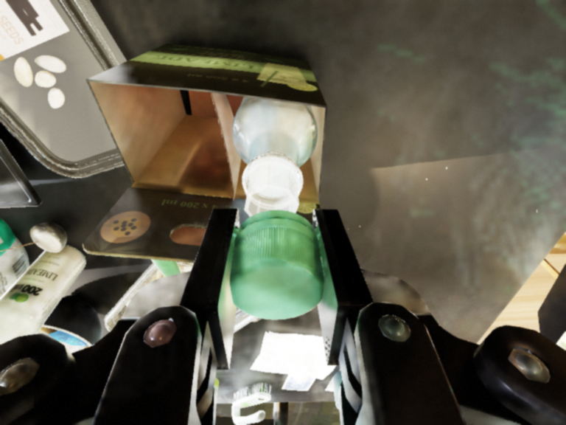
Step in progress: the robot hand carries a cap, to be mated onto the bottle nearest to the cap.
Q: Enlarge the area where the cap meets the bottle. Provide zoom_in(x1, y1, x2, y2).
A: zoom_in(140, 90, 380, 330)
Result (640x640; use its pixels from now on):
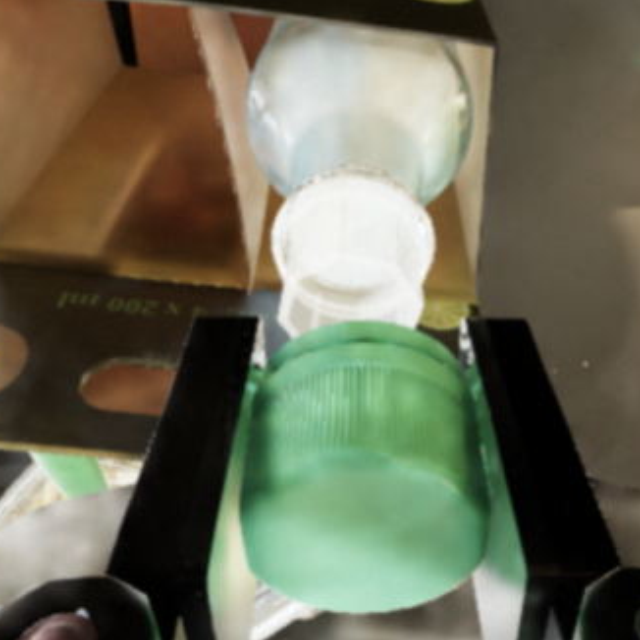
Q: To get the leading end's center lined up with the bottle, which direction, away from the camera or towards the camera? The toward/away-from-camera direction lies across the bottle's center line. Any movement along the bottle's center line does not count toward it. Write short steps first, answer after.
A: Leading end at (362, 404), bottle at (349, 313)
Gap along the axis ≈ 22.5 mm
Pushed straight on, it lands at (365, 290)
Its miss has a component of 23.3 px towards the camera
Scale that way ≈ 5.75 px/mm
Offset = 23.3 / 5.75 = 4.1 mm
Final answer: Away
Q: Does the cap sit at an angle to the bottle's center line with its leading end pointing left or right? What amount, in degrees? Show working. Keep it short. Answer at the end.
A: Leading end at (362, 404)
10 mm back along its center line: (363, 472)
If it were straight, that would be at (361, 472)
The difference has a component of 2.3 px right
At about 9.62 px/mm, that's 2.3 / 9.62 = 0.2 mm
Its rear end leans asin(0.2 / 10) = 1° that way, so its leading end points left
Final answer: Left, 1°
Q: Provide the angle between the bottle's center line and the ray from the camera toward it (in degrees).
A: 37°
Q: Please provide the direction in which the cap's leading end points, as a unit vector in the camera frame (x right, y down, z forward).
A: [-0.03, -0.62, 0.79]
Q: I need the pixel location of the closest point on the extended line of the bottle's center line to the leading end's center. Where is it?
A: (344, 428)
